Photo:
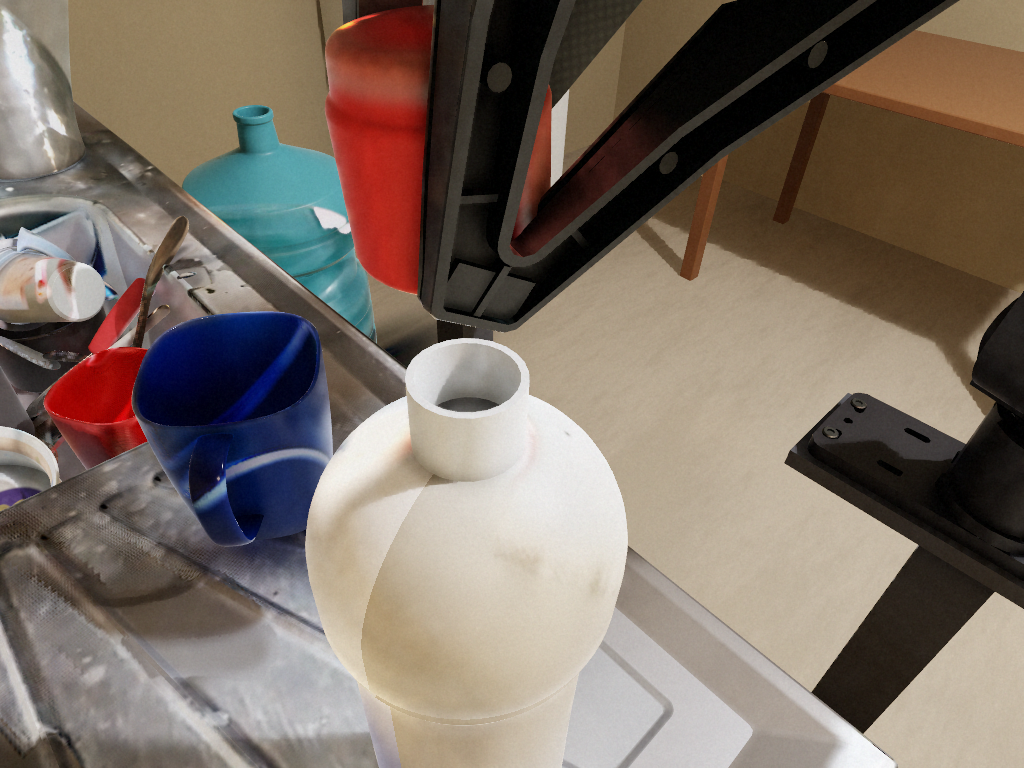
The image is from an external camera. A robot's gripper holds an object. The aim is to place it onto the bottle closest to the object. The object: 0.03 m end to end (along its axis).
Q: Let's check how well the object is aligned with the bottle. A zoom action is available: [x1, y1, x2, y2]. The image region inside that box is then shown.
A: [170, 0, 800, 630]
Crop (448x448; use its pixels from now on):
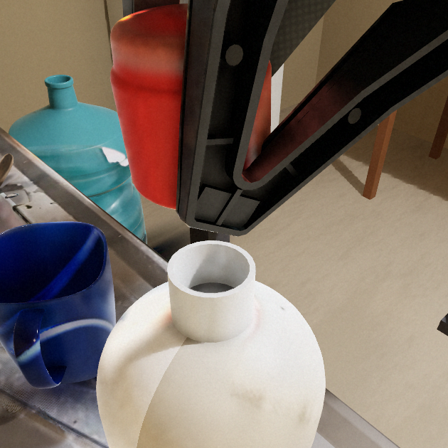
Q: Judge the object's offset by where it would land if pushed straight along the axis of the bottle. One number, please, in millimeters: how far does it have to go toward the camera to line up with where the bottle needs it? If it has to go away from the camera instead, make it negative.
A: -4.3 mm
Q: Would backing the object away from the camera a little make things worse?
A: No
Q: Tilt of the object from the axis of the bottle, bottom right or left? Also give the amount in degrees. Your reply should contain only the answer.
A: right, 3.9°
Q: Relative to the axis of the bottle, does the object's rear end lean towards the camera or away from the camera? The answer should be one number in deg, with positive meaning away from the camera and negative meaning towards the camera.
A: -1.3
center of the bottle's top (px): (211, 266)
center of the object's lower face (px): (202, 175)
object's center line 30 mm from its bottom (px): (185, 15)
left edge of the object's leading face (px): (134, 180)
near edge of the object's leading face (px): (202, 215)
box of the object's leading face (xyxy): [134, 143, 269, 215]
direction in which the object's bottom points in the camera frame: [0.03, 0.74, 0.68]
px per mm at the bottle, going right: 4.0
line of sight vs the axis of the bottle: 49.8°
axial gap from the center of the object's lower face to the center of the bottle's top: 28.4 mm
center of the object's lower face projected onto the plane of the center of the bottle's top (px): (205, 278)
